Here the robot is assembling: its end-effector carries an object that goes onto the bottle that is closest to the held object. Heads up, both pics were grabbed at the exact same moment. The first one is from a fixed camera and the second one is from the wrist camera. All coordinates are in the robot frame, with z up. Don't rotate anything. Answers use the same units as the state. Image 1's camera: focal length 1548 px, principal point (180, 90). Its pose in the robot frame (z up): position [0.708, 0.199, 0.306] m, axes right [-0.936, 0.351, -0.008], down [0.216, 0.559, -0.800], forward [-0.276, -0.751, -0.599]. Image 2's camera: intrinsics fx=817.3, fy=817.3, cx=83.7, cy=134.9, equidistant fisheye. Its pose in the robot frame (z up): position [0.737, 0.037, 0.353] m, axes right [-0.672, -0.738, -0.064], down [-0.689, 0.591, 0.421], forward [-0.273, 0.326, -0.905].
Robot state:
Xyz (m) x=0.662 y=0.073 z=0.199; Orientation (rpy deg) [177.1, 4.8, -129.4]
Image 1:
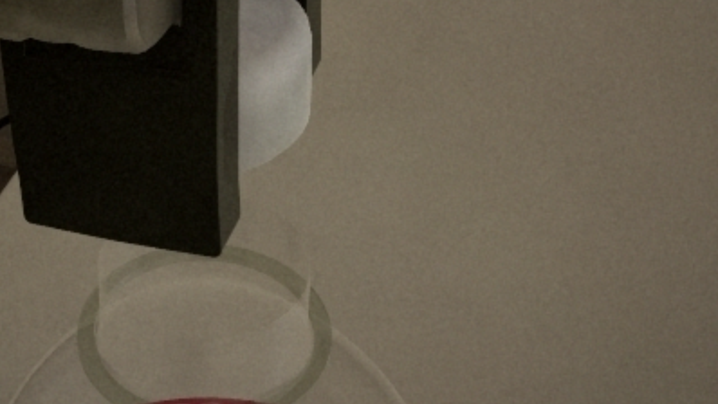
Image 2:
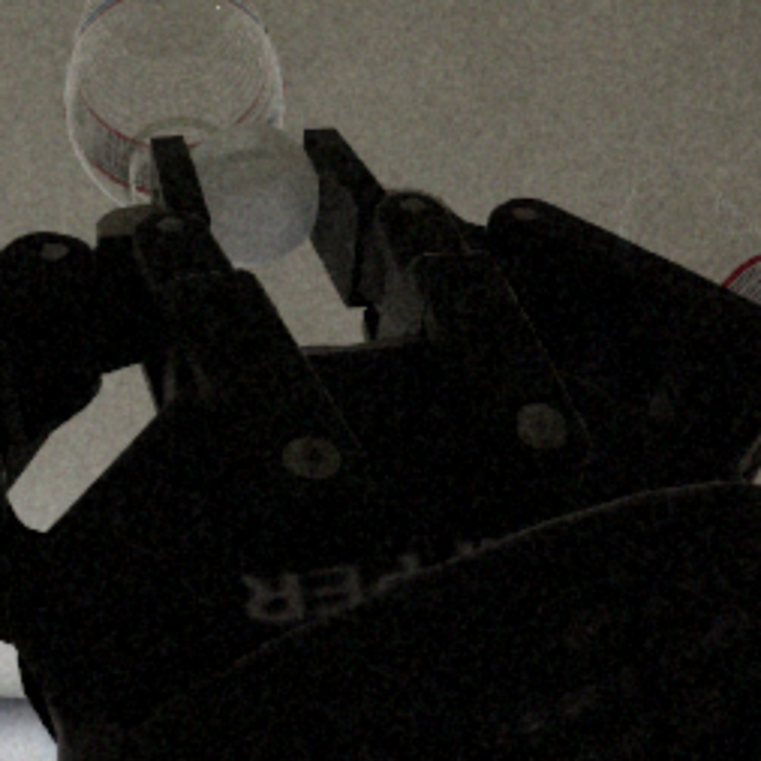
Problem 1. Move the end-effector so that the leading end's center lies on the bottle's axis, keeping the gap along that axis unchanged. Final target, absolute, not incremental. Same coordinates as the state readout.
x=0.665 y=0.088 z=0.199
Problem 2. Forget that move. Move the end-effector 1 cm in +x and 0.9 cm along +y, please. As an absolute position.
x=0.672 y=0.082 z=0.199
